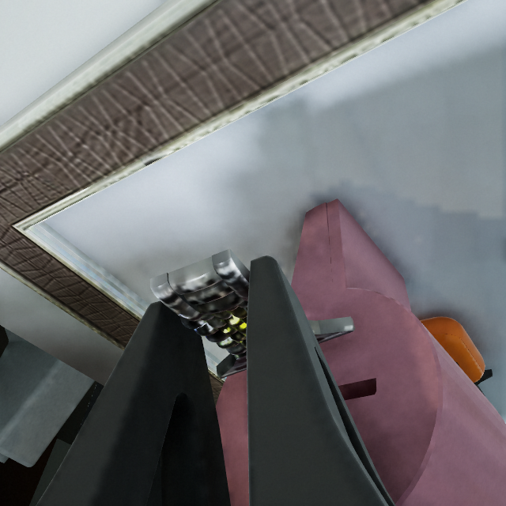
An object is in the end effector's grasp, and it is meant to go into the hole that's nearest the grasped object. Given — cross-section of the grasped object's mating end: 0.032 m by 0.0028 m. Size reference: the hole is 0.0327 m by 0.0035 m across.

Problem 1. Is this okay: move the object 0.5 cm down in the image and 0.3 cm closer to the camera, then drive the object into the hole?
No. Tilt the object's tail end 3° up in the image and 17° farther from the camera, pivoting on its leading end. Roll it 10° clockwise, as seen from its tail end. Then make that move, and push it straight in.

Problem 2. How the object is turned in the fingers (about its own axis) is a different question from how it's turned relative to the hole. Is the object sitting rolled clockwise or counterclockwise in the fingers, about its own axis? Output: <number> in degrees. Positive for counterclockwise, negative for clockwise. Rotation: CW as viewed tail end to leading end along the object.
1

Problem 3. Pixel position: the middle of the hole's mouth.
(307, 399)

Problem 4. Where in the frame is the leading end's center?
(283, 350)

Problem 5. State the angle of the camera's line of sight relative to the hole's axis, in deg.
42

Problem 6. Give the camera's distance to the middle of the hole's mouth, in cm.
10.7 cm

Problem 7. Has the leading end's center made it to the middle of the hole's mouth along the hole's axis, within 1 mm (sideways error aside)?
no

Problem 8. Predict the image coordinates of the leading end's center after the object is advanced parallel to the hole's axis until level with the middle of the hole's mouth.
(314, 375)

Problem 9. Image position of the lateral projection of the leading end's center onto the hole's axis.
(275, 376)

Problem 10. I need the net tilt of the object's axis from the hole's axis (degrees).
18
